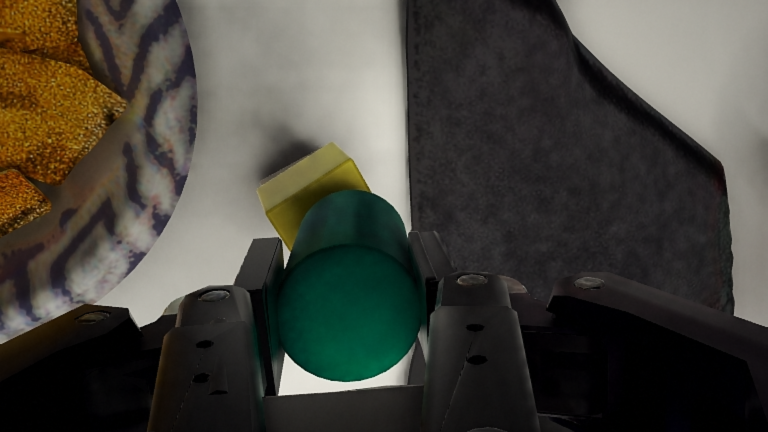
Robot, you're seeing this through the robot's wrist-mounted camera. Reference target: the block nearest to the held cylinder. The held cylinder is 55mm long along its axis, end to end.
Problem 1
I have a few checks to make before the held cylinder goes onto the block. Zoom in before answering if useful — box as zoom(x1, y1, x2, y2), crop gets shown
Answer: zoom(190, 40, 520, 370)
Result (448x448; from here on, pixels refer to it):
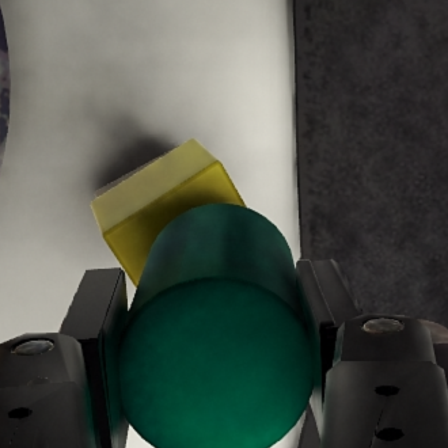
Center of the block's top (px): (194, 252)
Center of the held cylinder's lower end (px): (220, 274)
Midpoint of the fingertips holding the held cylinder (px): (214, 318)
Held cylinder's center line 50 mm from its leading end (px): (220, 367)
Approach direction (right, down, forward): [-0.29, -0.26, 0.92]
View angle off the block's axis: 20°
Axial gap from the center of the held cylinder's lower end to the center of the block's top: 12 mm
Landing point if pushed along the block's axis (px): (206, 258)

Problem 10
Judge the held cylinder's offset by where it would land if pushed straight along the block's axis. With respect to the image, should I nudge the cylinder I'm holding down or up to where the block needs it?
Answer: up

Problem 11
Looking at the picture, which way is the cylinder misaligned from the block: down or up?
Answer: Down

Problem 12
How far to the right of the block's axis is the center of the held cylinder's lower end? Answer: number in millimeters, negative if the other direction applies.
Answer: 3

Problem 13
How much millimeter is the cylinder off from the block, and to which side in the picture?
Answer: 3 mm to the right

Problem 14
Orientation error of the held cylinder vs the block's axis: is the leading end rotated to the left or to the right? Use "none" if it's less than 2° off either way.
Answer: Right

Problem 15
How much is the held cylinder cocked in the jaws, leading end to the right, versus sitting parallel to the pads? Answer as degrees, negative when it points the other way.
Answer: 1
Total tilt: 14°
